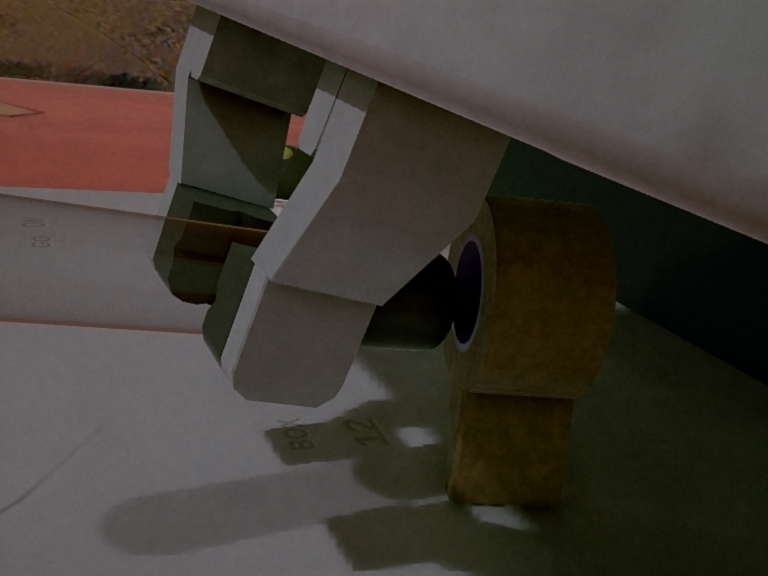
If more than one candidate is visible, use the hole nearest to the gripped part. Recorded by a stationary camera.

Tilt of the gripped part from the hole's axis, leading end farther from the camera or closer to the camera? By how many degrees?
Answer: Farther, 23 degrees

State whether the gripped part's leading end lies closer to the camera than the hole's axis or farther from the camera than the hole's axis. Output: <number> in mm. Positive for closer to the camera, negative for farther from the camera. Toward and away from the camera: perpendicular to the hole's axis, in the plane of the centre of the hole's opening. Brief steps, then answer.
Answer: Leading end at (426, 301), hole at (466, 292)
Gap along the axis ≈ 7.6 mm
Pushed straight in, it lands at (466, 304)
Its miss has a component of 0.6 px closer to the camera
Scale that way ≈ 1.4 px/mm
Offset = 0.6 / 1.4 = 0.4 mm
Answer: +0.4

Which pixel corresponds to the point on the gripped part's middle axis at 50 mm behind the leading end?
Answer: (161, 273)

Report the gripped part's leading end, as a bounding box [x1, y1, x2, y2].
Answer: [398, 251, 457, 350]

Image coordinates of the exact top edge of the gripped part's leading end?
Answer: (431, 251)

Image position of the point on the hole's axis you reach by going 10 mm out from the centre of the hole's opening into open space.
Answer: (414, 287)
